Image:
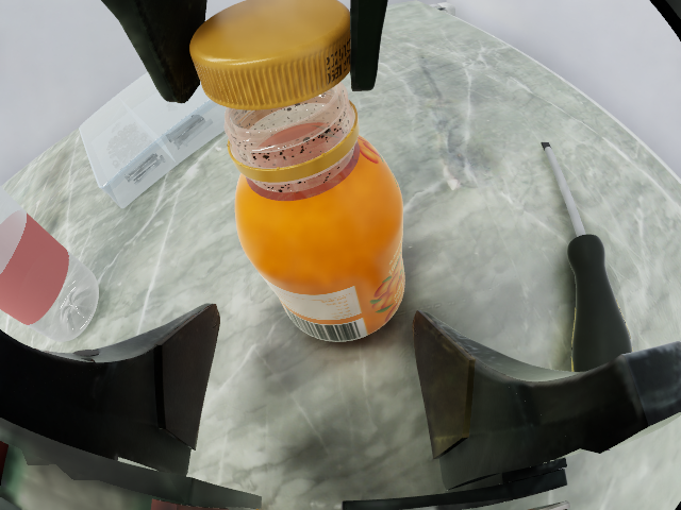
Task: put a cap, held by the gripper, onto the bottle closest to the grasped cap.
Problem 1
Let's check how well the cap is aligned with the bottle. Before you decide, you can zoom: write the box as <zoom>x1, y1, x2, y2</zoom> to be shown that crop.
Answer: <zoom>150, 0, 440, 290</zoom>
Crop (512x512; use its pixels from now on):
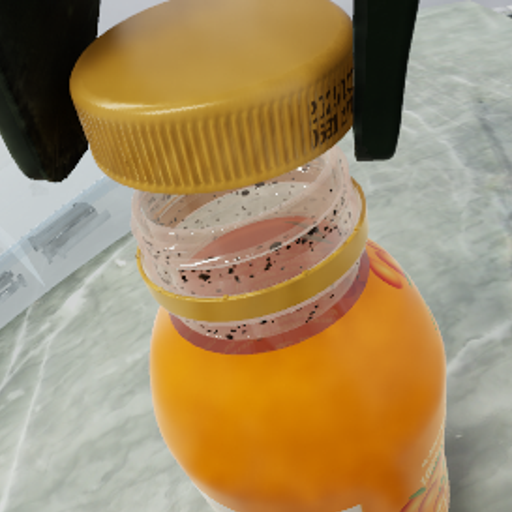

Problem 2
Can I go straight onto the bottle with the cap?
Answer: Not yet. Swing the cap's top 4° left and 9° away from the camera, pivoting on its bottom. Shift the cap 2 mm left and 1 mm away from the camera. Then guide it straight on.

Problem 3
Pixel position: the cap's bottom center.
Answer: [222, 108]

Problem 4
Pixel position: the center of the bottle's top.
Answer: [231, 169]

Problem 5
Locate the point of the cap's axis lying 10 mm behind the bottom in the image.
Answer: [211, 51]

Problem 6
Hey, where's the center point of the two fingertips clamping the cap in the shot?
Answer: [224, 114]

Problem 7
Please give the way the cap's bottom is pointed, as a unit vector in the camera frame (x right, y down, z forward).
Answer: [0.04, 0.42, 0.90]

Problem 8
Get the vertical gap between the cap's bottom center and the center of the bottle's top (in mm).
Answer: 11 mm
